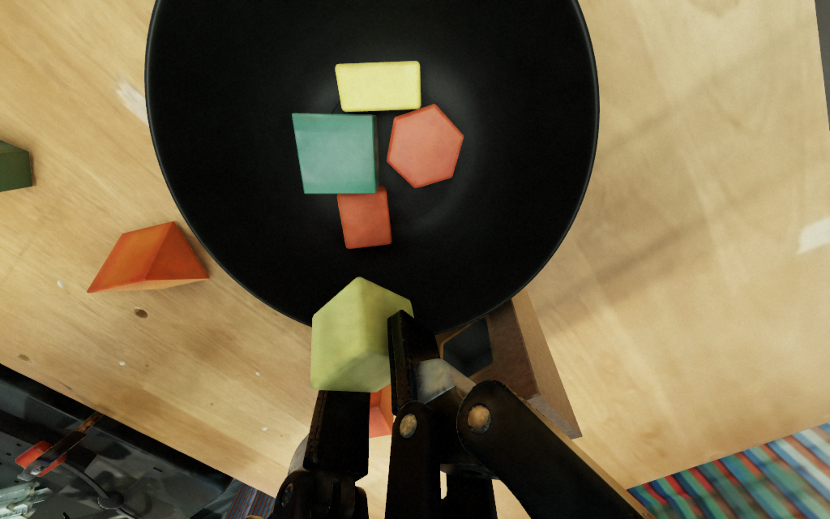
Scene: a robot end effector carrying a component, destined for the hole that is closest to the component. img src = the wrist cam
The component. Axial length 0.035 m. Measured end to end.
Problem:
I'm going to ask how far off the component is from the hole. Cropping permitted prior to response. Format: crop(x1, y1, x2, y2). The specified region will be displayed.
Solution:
crop(330, 249, 600, 519)
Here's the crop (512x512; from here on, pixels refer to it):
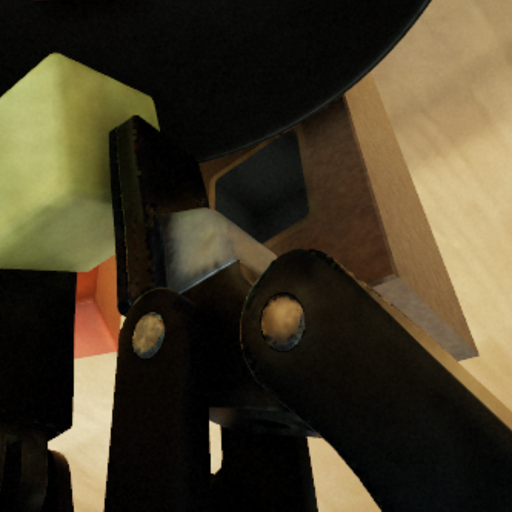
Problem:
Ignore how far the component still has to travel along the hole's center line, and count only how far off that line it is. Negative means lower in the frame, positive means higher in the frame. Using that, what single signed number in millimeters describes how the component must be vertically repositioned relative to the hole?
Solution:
+19.2 mm
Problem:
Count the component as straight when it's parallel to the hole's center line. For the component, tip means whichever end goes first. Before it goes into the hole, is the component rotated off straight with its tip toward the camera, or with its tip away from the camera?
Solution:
It's rotated with its tip away from the camera.
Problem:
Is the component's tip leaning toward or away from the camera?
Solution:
It's leaning away from the camera.
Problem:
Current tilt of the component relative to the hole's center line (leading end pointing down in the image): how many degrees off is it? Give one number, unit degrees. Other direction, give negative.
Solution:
-14
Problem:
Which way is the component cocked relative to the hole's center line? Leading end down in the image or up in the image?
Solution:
up
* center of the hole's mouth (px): [256, 195]
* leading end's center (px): [122, 181]
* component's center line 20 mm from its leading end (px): [60, 166]
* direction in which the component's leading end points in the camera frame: [0.59, 0.38, 0.71]
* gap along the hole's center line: 35.3 mm
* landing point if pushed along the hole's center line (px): [216, 257]
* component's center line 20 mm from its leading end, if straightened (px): [60, 131]
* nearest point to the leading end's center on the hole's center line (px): [170, 116]
